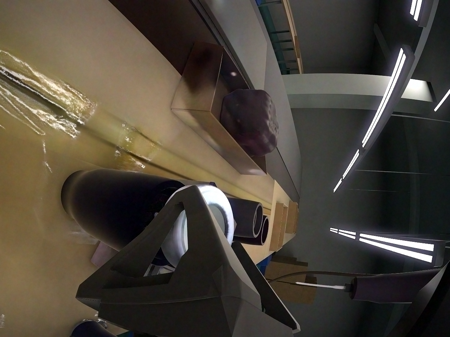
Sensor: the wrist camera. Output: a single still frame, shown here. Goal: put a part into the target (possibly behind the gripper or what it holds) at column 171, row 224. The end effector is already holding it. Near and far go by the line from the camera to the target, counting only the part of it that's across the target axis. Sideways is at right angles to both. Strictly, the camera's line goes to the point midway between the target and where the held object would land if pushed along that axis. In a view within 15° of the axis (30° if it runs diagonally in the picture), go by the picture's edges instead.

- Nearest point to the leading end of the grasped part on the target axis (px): (203, 232)

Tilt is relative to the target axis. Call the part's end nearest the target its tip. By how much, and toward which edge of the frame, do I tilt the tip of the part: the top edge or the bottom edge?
5° toward the top edge

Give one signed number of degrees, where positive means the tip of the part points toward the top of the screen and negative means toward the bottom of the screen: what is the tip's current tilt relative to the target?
-5

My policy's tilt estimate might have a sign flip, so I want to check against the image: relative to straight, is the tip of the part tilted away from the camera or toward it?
The tip is tilted away from the camera.

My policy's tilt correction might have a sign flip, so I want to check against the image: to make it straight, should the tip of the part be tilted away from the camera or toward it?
The tip should be tilted toward the camera.
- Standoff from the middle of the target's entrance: 32 mm
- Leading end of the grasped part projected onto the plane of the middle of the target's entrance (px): (159, 219)
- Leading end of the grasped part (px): (193, 228)

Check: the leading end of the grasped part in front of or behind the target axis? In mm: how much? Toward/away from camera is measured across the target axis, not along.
In front, 15 mm

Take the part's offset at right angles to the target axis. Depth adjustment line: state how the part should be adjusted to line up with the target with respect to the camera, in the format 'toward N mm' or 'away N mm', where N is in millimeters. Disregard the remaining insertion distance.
away 15 mm
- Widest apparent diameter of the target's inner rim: 73 px
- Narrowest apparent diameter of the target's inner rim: 47 px
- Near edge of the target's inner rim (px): (144, 217)
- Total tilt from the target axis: 12 degrees
